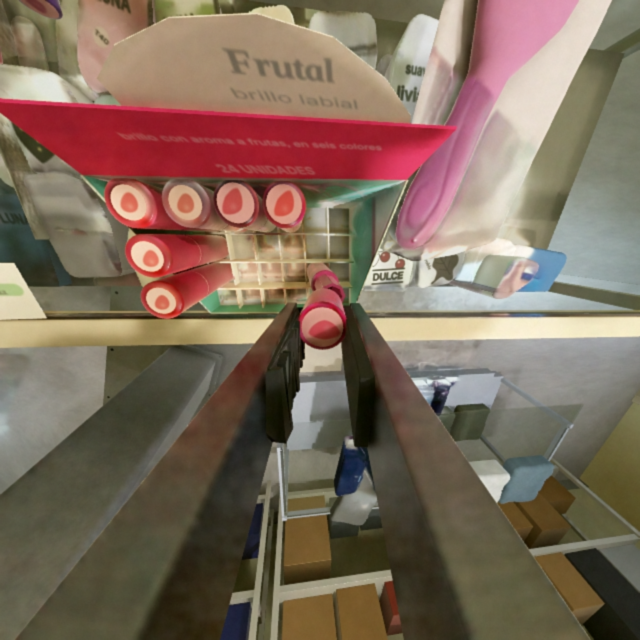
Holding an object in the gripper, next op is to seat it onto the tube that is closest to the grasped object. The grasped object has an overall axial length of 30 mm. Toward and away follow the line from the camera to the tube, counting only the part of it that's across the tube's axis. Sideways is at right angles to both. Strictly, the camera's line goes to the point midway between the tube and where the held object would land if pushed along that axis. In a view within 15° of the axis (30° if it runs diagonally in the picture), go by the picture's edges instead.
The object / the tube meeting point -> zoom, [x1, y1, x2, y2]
[260, 260, 360, 360]
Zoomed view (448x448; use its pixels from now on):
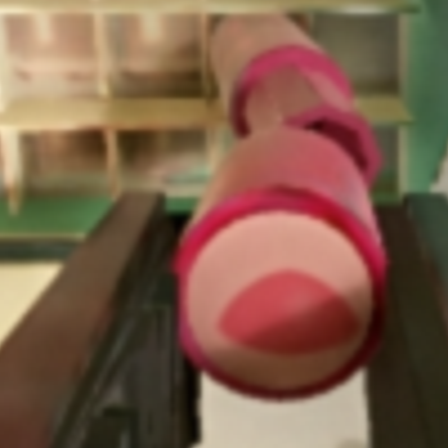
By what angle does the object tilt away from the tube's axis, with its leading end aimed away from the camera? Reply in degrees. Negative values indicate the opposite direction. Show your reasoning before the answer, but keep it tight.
Leading end at (285, 208)
30 mm back along its center line: (279, 302)
If it were straight, that would be at (334, 329)
The difference has a component of 46.3 px towards the camera
At about 12.14 px/mm, that's 46.3 / 12.14 = 3.8 mm
Its back end leans asin(3.8 / 30) = 7° that way, so its leading end points away from the camera
Final answer: 7
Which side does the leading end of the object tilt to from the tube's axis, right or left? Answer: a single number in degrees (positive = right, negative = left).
5
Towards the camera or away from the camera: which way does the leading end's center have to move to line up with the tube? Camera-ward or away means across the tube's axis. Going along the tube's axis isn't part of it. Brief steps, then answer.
Leading end at (285, 208), tube at (323, 162)
Gap along the axis ≈ 4.3 mm
Pushed straight on, it lands at (281, 196)
Its miss has a component of 10.4 px away from the camera
Scale that way ≈ 8.81 px/mm
Offset = 10.4 / 8.81 = 1.2 mm
Final answer: towards
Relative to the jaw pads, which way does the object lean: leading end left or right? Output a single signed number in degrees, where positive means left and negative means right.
0
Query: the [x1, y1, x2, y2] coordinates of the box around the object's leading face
[205, 127, 367, 285]
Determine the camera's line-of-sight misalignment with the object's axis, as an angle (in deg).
13
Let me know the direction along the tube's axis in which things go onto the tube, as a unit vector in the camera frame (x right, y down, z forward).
[-0.10, -0.36, 0.93]
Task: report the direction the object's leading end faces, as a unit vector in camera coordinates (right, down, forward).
[0.03, -0.29, 0.96]
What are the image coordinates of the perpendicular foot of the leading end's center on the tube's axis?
(330, 173)
